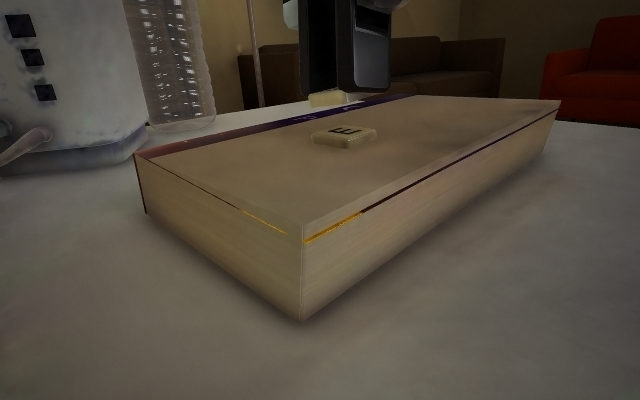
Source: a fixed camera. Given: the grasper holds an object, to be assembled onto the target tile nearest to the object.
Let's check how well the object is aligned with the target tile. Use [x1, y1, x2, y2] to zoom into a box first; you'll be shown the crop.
[290, 70, 400, 180]
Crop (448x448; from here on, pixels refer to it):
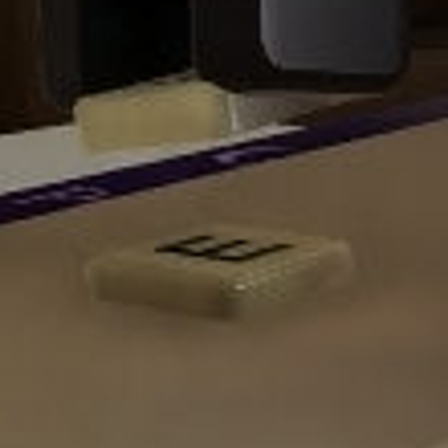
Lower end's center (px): (216, 127)
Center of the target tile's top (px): (218, 248)
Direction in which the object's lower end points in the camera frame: [0.20, 0.92, 0.33]
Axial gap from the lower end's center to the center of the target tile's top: 11.4 mm
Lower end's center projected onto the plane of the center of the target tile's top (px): (220, 247)

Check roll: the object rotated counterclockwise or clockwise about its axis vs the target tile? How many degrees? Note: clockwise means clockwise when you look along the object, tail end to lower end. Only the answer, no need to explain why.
Clockwise, 0.2°

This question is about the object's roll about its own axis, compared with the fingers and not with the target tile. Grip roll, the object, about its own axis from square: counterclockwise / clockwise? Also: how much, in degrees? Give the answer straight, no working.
Counterclockwise, 2.8°

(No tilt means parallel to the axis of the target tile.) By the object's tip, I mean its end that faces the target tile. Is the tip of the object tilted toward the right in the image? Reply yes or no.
yes

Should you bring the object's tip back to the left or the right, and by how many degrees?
The left, 8.2°

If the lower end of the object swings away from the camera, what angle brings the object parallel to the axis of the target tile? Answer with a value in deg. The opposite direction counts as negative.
2.4

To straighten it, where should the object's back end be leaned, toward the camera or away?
It should be leaned toward the camera.

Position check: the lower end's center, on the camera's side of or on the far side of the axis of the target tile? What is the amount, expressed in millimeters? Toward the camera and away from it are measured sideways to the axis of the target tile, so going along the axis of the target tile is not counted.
Far side, 0.4 mm
